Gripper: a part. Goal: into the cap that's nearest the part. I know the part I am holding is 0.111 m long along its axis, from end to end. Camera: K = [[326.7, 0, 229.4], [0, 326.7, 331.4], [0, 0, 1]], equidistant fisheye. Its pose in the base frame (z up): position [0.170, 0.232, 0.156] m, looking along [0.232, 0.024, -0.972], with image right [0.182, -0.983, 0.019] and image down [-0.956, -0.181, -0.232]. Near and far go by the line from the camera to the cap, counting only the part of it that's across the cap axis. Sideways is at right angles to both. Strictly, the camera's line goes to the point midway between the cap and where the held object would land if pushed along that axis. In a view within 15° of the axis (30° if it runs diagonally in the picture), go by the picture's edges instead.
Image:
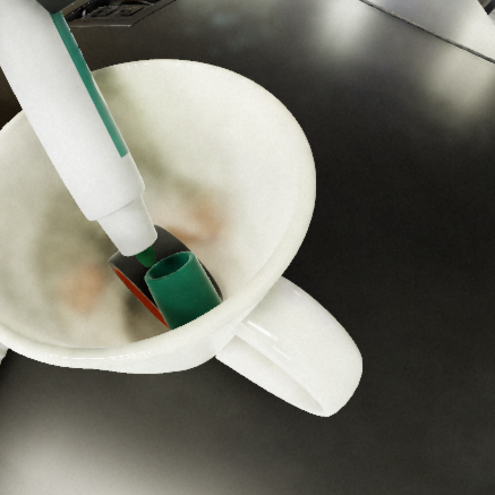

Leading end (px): (151, 264)
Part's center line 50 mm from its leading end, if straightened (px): (74, 104)
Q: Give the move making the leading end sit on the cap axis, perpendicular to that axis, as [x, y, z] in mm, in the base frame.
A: [4.1, -2.5, -1.4]
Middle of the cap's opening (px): (168, 265)
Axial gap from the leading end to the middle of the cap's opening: 3.6 mm
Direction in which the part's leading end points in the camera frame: [0.32, 0.67, 0.67]
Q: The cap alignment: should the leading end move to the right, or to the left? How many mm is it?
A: Right, 4.5 mm
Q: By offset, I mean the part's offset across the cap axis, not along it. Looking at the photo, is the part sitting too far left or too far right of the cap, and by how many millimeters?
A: Too far left, 4.5 mm
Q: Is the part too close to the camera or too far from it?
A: Too close
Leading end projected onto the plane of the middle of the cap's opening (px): (156, 274)
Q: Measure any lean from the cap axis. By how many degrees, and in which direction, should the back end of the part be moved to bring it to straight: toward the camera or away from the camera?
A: 6°, away from the camera
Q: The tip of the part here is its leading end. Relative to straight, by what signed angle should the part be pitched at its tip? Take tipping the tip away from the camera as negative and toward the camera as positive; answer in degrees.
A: +6°
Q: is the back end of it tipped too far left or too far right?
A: left
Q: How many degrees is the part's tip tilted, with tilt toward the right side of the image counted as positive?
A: 2°
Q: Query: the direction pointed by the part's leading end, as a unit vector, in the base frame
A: [-0.43, -0.42, -0.80]
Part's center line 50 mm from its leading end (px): (64, 106)
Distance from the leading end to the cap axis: 5.0 mm
